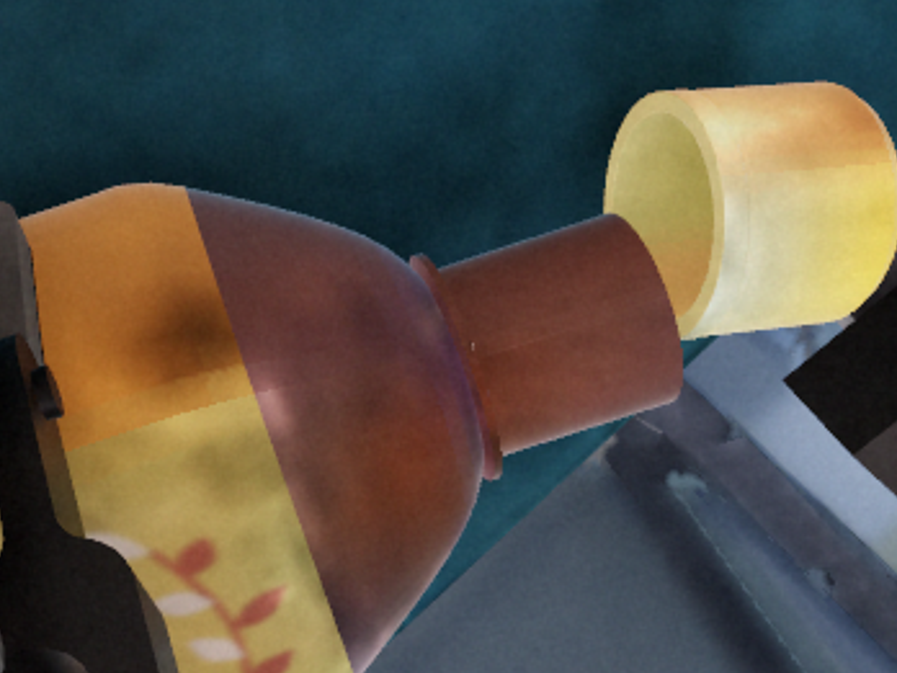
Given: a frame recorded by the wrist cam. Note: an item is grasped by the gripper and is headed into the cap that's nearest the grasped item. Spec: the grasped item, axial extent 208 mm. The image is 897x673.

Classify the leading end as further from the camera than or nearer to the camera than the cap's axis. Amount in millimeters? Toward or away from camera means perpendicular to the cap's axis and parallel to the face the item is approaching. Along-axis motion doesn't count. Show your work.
Leading end at (638, 307), cap at (658, 218)
Gap along the axis ≈ 4.0 mm
Pushed straight in, it lands at (669, 304)
Its miss has a component of 4.6 px nearer to the camera
Scale that way ≈ 3.85 px/mm
Offset = 4.6 / 3.85 = 1.2 mm
=> 1.2 mm nearer
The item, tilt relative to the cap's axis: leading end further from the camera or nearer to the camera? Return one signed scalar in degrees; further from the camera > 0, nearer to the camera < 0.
-8
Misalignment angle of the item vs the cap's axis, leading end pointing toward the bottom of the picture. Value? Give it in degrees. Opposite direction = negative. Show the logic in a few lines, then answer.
Leading end at (638, 307)
50 mm back along its center line: (259, 434)
If it were straight, that would be at (246, 346)
The difference has a component of 92.8 px toward the bottom of the picture
At about 8.02 px/mm, that's 92.8 / 8.02 = 11.6 mm
Its back end leans asin(11.6 / 50) = 13° that way, so its leading end points toward the top of the picture
=> -13
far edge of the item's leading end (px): (607, 304)
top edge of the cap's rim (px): (652, 113)
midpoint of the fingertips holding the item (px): (31, 453)
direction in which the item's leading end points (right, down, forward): [0.95, -0.32, -0.05]
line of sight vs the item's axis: 73°
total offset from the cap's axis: 11.0 mm
